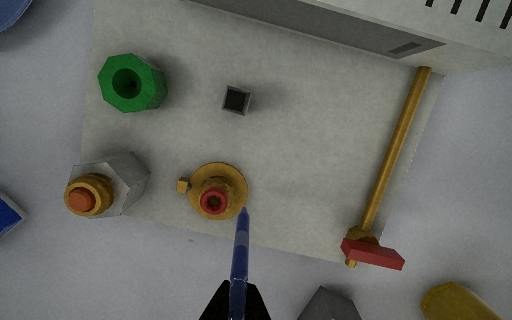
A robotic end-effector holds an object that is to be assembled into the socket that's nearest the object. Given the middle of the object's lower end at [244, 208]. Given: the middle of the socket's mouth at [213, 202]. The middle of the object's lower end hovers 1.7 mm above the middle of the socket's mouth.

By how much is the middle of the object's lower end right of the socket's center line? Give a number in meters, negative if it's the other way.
0.020

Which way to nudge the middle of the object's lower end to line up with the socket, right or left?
Left

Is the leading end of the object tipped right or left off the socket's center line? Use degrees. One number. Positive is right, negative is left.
-1

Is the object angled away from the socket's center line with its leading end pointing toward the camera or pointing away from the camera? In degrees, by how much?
Toward, 6°

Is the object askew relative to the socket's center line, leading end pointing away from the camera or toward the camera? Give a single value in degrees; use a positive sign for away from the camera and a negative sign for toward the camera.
-6
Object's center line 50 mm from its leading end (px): [239, 265]
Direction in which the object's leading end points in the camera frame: [-0.01, -0.33, 0.95]
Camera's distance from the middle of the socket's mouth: 16.5 cm
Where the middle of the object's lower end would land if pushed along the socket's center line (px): [244, 207]
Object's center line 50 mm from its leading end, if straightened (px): [240, 255]
